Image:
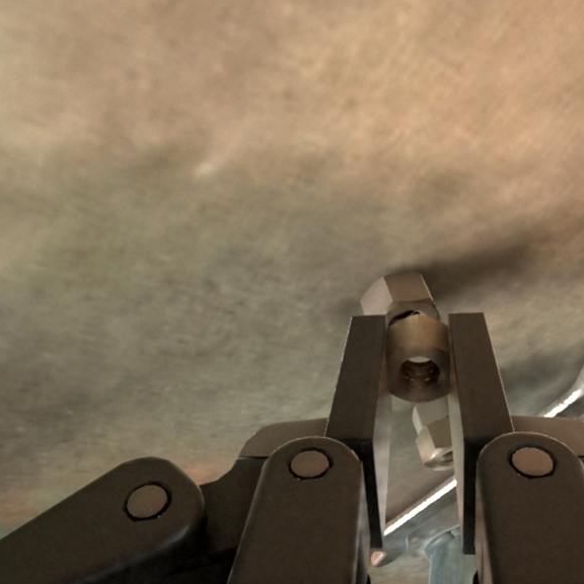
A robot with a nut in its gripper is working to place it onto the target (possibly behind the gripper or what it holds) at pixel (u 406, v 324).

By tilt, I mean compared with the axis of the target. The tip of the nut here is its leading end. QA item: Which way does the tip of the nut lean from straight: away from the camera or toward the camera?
The tip leans 18° away from the camera.
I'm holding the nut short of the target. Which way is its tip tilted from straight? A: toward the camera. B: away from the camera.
B
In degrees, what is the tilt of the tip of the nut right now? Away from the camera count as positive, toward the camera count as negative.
+18°
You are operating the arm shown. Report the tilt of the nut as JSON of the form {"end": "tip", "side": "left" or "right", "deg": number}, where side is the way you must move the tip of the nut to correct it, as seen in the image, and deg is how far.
{"end": "tip", "side": "left", "deg": 13}
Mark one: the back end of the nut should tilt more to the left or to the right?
right
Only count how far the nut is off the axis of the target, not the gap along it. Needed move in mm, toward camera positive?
-3 mm
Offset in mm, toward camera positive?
3 mm
